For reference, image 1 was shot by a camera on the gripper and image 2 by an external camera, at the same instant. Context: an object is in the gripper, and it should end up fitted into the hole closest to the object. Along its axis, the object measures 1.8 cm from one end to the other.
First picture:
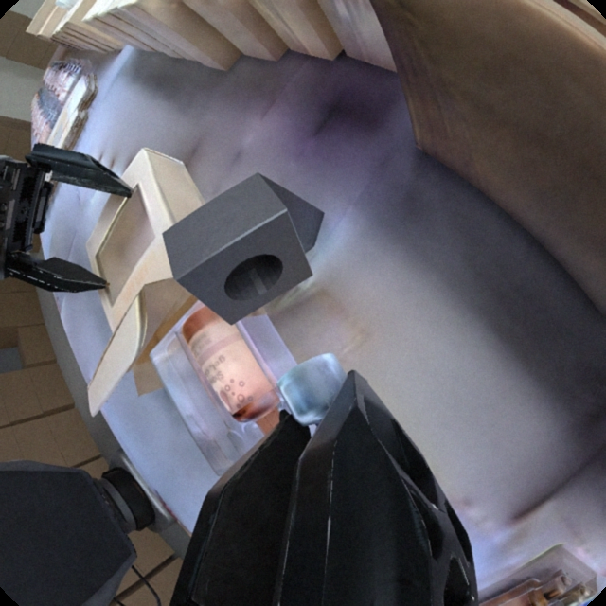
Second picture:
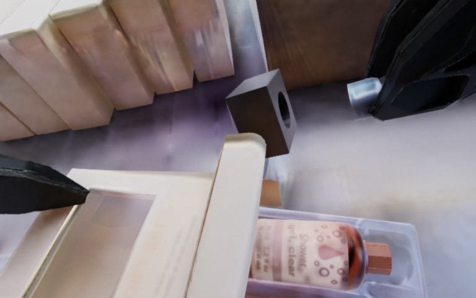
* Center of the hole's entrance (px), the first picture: (254, 278)
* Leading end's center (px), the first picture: (305, 371)
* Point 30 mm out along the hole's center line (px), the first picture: (301, 365)
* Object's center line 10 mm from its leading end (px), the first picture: (324, 403)
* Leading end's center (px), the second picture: (350, 102)
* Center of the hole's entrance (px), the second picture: (284, 110)
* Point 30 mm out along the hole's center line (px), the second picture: (347, 93)
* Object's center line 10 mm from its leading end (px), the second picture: (374, 96)
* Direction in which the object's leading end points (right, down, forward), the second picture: [-0.88, 0.20, 0.43]
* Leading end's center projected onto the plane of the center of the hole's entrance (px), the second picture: (287, 118)
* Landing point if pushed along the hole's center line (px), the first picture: (259, 286)
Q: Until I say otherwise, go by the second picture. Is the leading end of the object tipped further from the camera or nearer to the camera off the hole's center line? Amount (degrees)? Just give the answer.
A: 0.9° further
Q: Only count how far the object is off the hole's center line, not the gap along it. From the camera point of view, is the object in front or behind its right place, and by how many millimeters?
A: Behind, 1.2 mm
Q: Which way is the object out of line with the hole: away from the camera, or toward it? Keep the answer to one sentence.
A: It is out of line away from the camera.
